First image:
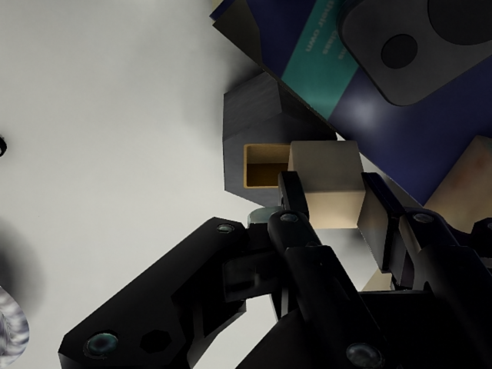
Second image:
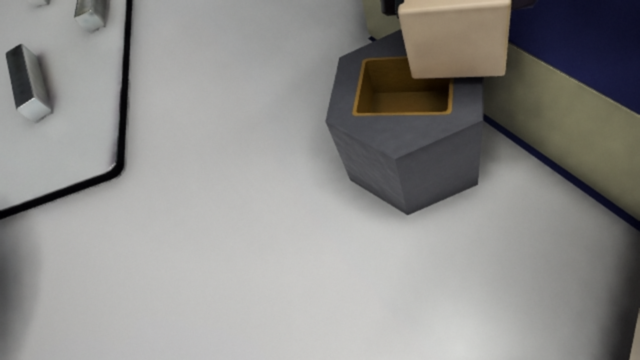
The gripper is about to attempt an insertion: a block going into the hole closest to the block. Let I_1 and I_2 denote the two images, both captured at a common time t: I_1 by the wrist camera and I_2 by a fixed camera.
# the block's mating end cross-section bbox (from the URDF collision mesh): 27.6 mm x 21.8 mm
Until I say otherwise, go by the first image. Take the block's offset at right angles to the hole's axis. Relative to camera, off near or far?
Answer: Near
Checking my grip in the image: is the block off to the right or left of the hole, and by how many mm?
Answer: Right, 18.1 mm
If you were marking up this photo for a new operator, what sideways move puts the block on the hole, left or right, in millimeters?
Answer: Left, 18.1 mm
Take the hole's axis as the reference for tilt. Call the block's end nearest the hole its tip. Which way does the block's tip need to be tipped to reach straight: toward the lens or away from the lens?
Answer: Away from the lens, by 5.6°.
